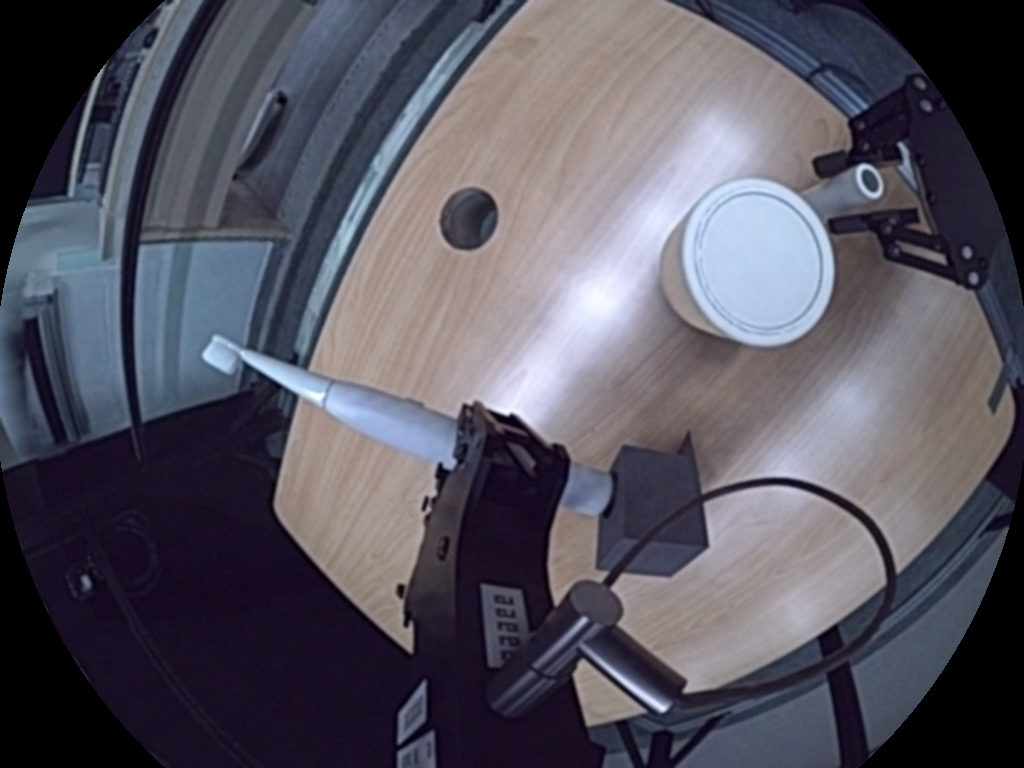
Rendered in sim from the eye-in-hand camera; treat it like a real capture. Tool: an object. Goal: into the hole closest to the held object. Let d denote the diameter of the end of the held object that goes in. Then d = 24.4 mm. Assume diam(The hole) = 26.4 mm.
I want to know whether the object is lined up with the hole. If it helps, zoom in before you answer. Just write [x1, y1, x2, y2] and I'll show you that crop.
[540, 430, 640, 530]
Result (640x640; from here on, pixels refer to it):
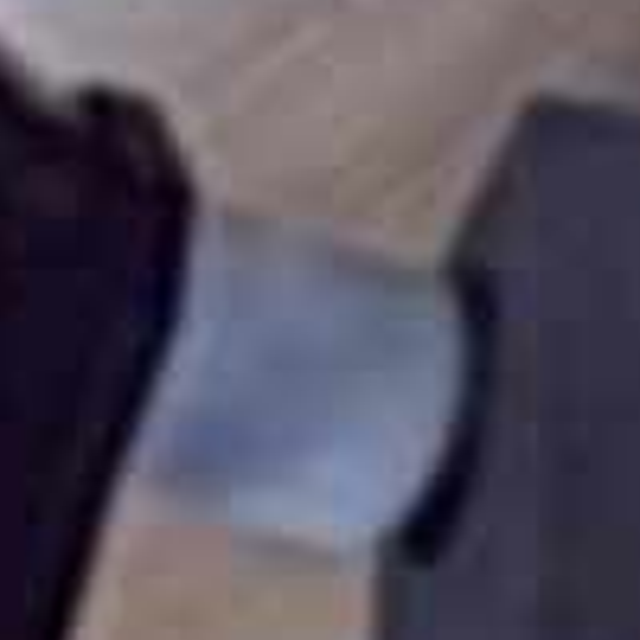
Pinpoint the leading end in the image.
(388,409)
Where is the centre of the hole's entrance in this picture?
(449,417)
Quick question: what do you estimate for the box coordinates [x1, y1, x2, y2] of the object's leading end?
[311, 269, 471, 549]
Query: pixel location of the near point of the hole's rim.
(492,424)
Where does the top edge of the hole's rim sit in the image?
(478,264)
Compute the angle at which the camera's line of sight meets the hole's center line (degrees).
75
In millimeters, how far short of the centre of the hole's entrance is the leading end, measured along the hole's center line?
6.3 mm
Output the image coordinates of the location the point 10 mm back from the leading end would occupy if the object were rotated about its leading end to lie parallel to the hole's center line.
(271,387)
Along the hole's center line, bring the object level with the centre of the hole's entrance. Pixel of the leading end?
(460,421)
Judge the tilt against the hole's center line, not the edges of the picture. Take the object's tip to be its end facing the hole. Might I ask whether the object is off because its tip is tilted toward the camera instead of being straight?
No
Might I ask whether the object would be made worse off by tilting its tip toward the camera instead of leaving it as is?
No
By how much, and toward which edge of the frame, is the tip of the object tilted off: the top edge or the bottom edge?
6° toward the bottom edge
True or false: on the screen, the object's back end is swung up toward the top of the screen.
True
